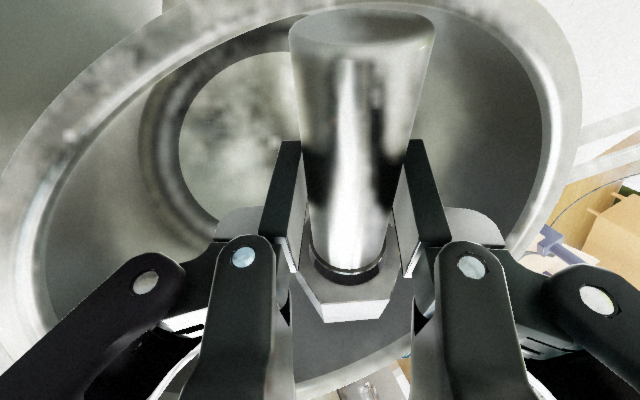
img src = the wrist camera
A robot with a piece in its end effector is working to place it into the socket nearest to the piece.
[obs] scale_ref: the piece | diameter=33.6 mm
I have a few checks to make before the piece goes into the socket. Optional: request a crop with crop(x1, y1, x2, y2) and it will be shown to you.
crop(140, 0, 530, 390)
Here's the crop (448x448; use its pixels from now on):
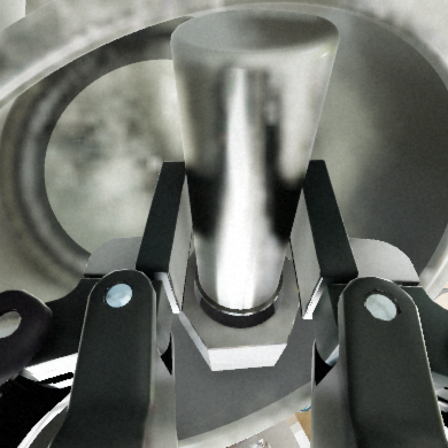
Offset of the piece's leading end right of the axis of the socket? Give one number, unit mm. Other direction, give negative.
-0.3
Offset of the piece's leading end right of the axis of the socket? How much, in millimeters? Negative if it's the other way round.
-0.3
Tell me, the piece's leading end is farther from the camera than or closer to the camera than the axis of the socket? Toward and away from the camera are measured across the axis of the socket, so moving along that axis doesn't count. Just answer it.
Farther
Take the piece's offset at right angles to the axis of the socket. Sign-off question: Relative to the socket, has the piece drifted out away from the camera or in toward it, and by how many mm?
Out away from the camera, 1.5 mm
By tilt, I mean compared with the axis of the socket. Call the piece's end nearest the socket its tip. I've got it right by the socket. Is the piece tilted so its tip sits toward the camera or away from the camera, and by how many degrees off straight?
Tip toward the camera, 6°
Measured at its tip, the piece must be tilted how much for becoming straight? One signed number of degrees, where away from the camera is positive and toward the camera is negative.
+6°
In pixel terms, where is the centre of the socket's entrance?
(238, 283)
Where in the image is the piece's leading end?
(238, 275)
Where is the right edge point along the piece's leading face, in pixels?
(282, 279)
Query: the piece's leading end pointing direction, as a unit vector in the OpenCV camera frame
[0.05, 0.67, 0.74]
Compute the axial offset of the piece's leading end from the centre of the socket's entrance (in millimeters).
4.2
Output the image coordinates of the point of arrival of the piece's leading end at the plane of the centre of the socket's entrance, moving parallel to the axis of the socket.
(237, 280)
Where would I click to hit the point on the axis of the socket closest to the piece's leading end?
(238, 279)
